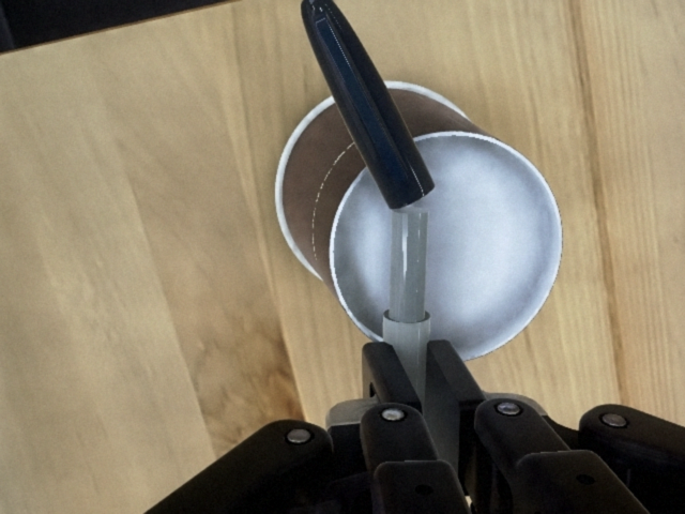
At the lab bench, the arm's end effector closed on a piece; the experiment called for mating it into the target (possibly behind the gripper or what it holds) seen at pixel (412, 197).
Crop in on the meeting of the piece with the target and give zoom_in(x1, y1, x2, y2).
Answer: zoom_in(320, 170, 500, 350)
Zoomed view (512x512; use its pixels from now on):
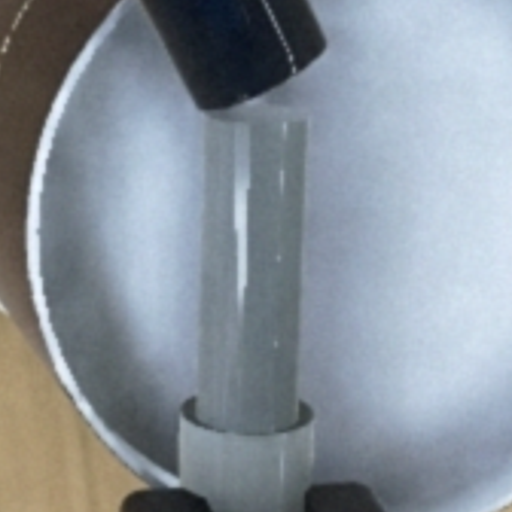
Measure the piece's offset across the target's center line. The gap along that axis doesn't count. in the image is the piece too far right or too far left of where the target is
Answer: too far left
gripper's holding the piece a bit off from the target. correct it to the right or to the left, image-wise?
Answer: to the right
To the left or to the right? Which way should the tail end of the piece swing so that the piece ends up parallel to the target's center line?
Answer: right
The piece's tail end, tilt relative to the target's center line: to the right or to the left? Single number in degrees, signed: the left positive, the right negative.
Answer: 28.1
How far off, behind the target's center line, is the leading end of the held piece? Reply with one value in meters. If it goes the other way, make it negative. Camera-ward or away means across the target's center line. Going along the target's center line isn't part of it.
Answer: 0.000
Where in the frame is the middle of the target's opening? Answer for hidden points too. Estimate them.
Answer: [262, 76]
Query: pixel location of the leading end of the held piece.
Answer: [256, 113]
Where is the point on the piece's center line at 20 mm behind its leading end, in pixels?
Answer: [249, 339]
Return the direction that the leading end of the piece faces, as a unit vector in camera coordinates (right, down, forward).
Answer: [0.01, -0.97, -0.25]
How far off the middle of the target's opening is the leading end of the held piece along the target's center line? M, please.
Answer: 0.003 m
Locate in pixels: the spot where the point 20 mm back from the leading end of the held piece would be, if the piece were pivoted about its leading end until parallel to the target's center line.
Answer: [357, 312]
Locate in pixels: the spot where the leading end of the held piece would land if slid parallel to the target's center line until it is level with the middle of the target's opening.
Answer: [242, 86]
